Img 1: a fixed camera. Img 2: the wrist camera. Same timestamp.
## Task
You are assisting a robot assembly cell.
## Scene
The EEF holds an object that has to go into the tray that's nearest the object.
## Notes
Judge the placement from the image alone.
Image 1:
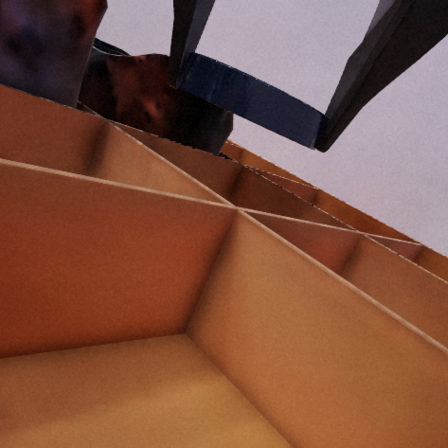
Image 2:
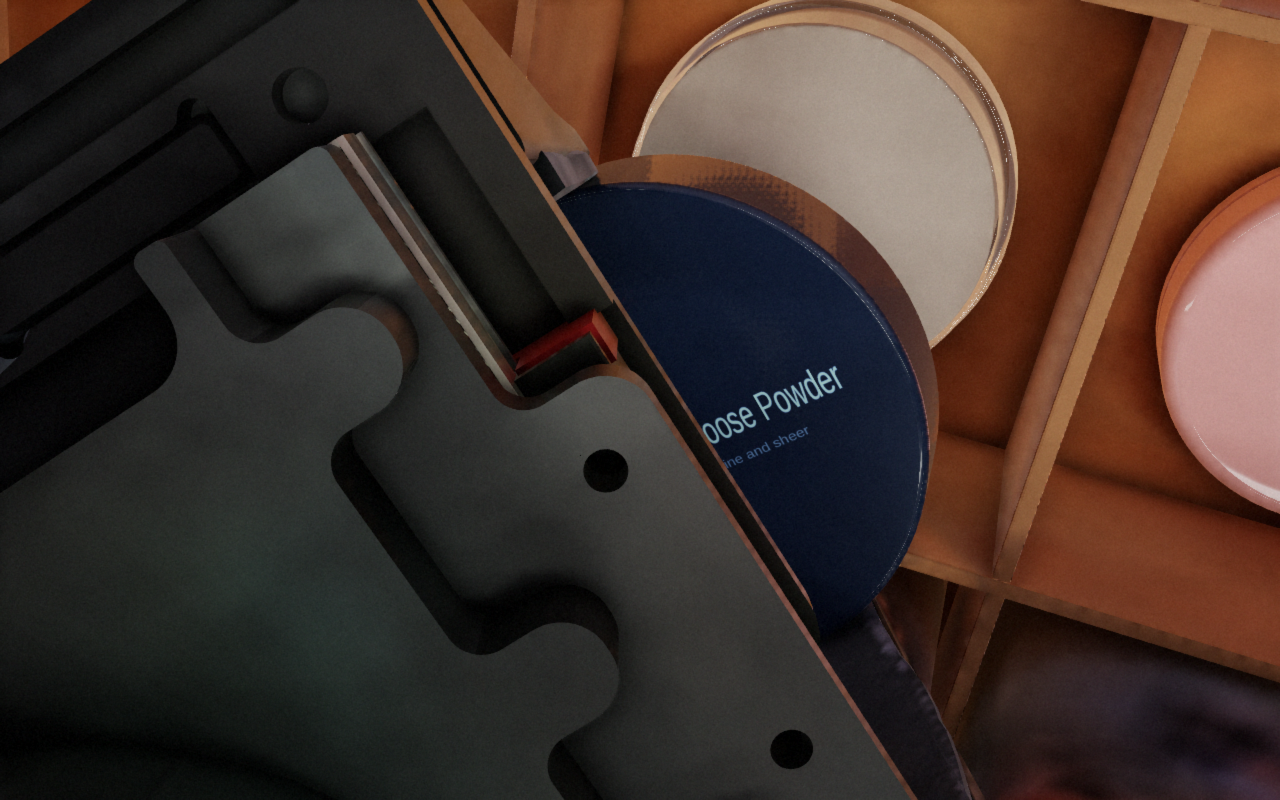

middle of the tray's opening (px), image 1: (241, 178)
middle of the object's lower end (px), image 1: (248, 119)
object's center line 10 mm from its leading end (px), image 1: (257, 96)
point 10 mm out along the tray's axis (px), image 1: (250, 156)
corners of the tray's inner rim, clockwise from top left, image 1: (109, 120), (242, 164), (359, 231), (238, 206)
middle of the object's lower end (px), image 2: (684, 400)
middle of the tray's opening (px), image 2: (784, 251)
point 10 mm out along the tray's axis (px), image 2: (770, 274)
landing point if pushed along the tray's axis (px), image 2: (725, 336)
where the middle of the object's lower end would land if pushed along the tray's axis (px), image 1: (228, 168)

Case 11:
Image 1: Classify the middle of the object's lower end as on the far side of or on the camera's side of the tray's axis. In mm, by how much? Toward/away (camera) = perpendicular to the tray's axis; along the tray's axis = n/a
far side, 14.2 mm

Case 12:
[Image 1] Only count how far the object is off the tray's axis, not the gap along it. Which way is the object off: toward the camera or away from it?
Away from the camera, 14.2 mm.

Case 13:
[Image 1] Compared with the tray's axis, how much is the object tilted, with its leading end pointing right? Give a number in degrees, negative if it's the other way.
0.1

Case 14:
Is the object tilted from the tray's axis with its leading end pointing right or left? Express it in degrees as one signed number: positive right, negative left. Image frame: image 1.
0.1

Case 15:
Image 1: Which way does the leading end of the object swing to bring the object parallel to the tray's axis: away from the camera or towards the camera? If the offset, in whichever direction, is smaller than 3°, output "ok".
ok

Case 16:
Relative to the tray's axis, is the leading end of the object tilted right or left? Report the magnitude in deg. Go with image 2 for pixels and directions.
left, 0.3°

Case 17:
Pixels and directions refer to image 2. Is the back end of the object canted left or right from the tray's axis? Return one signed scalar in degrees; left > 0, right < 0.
-0.3
